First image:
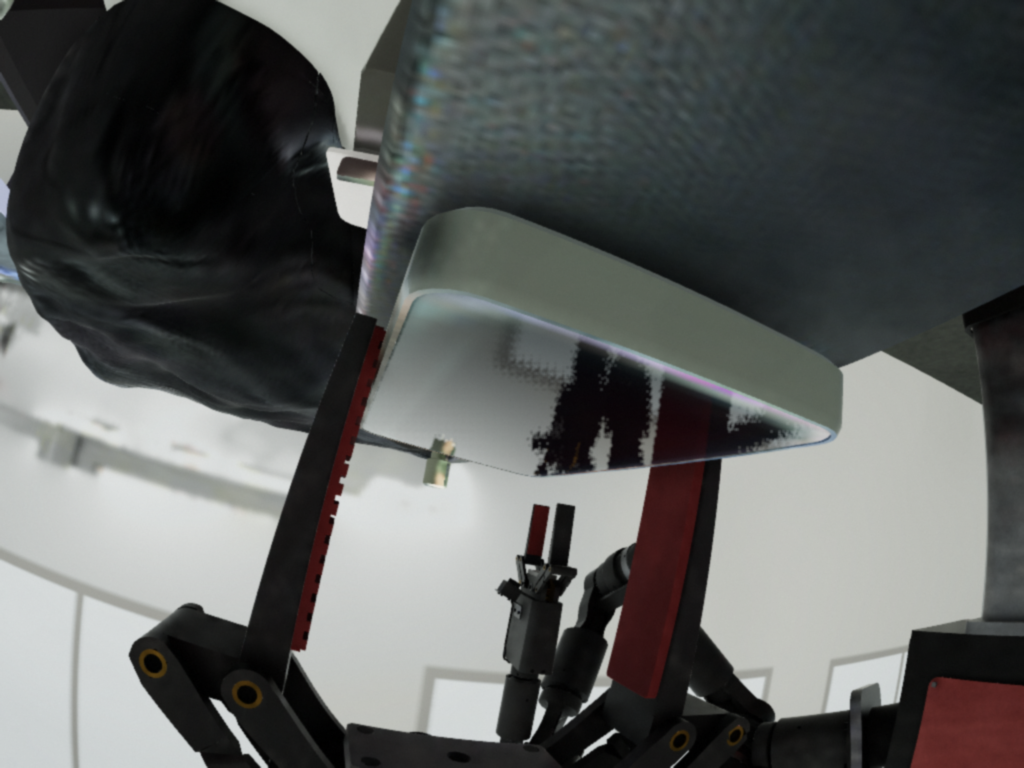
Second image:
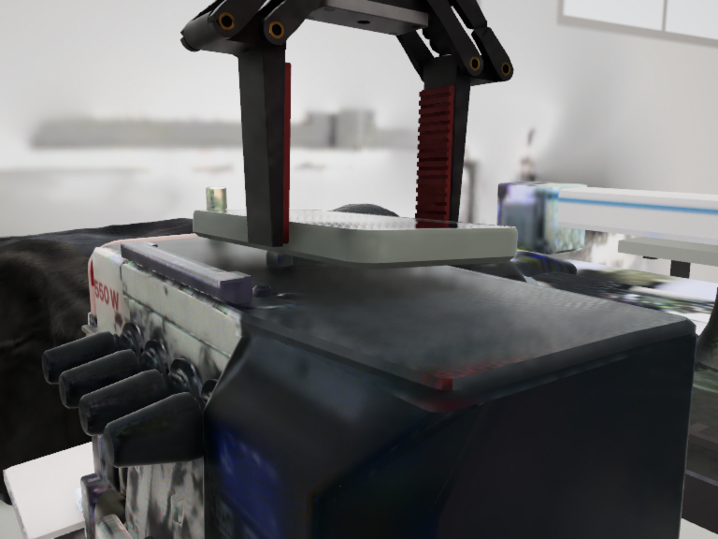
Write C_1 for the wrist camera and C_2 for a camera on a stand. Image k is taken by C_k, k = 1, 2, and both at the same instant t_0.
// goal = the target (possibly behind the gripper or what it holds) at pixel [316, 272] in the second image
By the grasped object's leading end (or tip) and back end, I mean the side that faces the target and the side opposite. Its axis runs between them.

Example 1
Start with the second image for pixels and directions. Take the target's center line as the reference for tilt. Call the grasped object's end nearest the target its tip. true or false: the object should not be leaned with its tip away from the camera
false

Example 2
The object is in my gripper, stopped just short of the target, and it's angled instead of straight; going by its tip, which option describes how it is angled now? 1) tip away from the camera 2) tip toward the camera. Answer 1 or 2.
2

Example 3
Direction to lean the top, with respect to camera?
Toward the camera.

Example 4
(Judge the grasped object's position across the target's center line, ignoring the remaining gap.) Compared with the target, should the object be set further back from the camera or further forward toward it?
Further forward

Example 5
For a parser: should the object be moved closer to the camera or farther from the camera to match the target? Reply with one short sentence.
It should be moved closer to the camera.

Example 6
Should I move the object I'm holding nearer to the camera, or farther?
I should move it nearer.

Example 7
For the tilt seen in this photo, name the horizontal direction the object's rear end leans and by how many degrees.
Right, 2.0°

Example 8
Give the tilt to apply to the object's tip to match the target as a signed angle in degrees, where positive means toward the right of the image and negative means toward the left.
+2.0°

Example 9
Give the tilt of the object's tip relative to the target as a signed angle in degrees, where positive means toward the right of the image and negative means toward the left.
-2.0°

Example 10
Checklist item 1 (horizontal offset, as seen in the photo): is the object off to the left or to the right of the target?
Right
